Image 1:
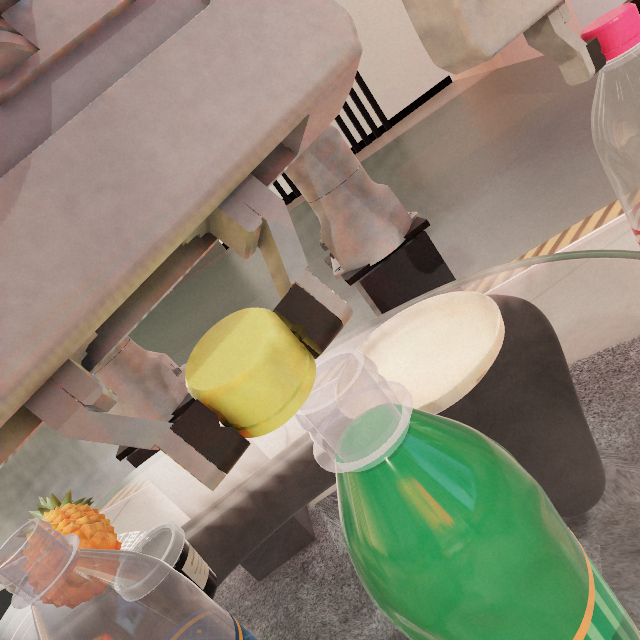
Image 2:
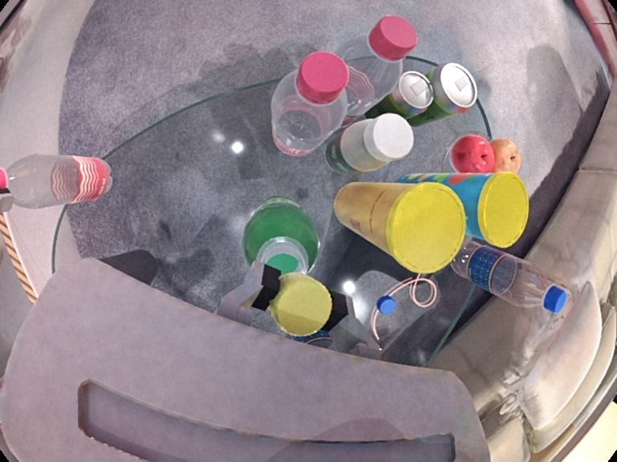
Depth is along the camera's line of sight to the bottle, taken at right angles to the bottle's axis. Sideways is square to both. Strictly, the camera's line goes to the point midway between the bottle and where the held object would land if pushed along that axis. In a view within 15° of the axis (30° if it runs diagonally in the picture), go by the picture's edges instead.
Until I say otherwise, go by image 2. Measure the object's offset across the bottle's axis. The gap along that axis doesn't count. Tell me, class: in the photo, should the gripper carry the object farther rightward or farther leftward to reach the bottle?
It should carry it farther leftward.
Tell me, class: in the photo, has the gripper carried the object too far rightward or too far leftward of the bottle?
It has carried it too far rightward.
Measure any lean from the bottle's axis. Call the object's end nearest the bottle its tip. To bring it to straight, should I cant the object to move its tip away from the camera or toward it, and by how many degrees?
Tip toward the camera, 9.1°
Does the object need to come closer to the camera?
Yes.
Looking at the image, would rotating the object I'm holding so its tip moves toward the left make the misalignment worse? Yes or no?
Yes
